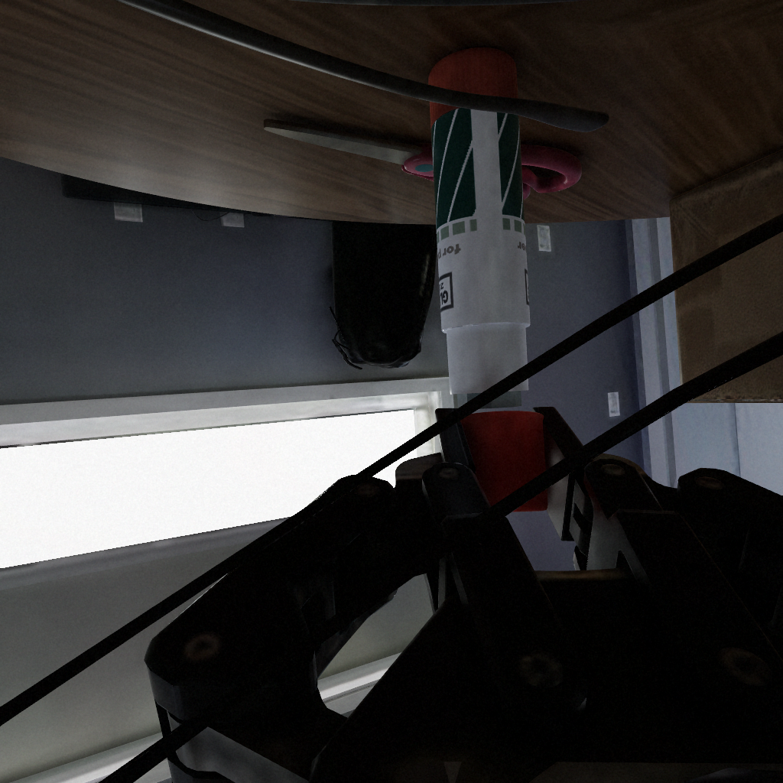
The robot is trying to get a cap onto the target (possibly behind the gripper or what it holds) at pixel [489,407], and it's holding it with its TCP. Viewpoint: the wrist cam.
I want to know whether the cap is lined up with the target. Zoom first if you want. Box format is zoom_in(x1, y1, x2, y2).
zoom_in(460, 380, 590, 510)
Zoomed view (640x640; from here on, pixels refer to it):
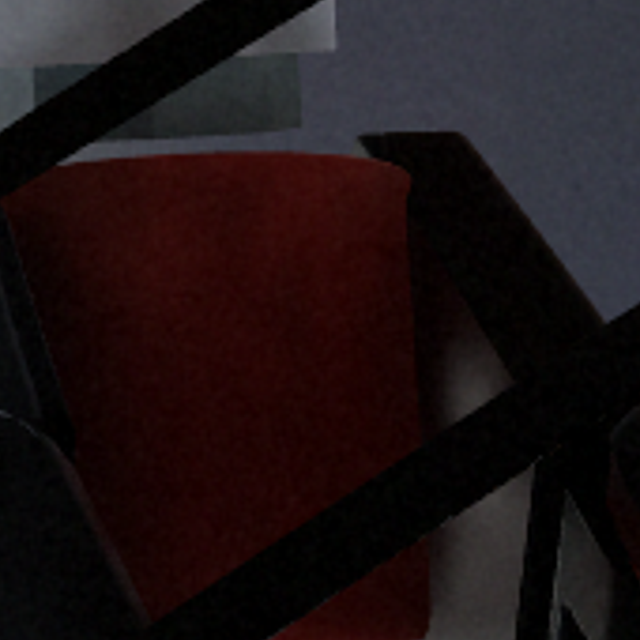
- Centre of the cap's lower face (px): (180, 187)
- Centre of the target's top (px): (144, 135)
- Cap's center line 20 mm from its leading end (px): (201, 530)
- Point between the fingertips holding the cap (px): (159, 287)
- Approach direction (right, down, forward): [-0.05, -1.00, 0.01]
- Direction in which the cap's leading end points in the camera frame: [-0.02, -0.98, 0.20]
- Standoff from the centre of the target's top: 3 mm
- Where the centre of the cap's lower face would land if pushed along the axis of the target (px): (178, 137)
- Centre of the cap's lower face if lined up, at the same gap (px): (146, 183)
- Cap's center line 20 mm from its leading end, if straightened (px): (198, 526)
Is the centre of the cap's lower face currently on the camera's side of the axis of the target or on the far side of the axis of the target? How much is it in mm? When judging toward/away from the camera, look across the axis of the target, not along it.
Unclear from this view: probably between 17 mm to the camera's side and 13 mm to the far side. I'd look again from closer, or from another side.
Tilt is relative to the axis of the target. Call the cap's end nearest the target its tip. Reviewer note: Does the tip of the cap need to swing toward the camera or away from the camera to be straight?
The tip needs to swing 11° toward the camera.
